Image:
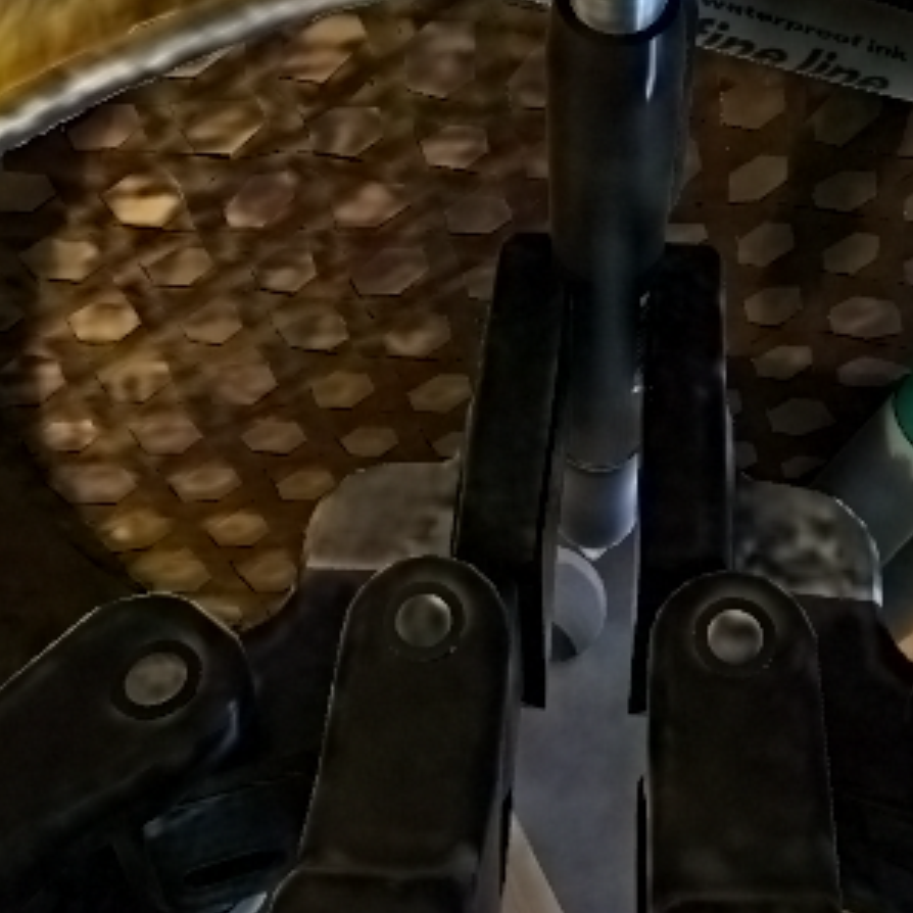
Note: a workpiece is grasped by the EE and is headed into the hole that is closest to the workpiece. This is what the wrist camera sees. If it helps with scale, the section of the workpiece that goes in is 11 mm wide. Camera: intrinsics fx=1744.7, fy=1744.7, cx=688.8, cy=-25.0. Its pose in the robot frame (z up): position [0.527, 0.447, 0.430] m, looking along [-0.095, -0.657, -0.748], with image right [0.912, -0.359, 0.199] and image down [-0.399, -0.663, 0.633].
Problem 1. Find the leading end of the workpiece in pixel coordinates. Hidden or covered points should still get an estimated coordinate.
(593, 549)
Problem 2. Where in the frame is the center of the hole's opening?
(548, 603)
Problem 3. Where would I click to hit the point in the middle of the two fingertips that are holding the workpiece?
(604, 306)
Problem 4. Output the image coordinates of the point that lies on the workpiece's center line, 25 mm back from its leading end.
(595, 488)
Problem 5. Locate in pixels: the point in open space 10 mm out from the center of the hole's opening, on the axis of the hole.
(555, 581)
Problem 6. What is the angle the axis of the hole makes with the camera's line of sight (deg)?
17
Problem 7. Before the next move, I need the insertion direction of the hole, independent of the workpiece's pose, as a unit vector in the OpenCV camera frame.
[-0.16, 0.58, 0.80]
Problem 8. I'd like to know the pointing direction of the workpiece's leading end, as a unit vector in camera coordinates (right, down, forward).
[-0.06, 0.57, 0.82]
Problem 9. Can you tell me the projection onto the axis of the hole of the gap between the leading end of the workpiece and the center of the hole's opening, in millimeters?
9.9
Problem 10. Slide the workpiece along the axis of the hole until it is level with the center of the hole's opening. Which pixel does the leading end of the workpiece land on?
(584, 572)
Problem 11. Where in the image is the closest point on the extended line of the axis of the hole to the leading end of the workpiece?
(555, 581)
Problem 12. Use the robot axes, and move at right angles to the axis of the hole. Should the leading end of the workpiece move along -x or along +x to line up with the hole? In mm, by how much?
5.3 mm -x
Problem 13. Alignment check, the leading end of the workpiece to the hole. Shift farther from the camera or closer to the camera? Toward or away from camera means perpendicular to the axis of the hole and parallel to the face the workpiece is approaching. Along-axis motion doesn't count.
closer
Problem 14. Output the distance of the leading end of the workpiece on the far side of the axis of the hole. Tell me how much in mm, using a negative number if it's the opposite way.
5.6
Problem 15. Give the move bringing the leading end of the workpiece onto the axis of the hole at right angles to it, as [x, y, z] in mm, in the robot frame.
[-5.3, 1.8, 3.4]
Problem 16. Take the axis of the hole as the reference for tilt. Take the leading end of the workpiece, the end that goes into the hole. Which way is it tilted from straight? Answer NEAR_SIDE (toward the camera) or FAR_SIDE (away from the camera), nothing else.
FAR_SIDE
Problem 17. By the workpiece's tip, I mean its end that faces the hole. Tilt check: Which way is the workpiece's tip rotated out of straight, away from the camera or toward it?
The tip is rotated 3° away from the camera.
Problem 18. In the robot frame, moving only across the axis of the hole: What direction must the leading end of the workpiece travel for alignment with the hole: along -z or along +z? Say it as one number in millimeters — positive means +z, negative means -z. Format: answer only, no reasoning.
3.4
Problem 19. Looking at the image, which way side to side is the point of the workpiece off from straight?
Right
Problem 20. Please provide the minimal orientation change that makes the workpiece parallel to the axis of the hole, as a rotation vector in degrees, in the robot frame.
[0, 2, -6]
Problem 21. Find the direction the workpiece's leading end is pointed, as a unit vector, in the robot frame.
[-0.36, -0.90, -0.27]
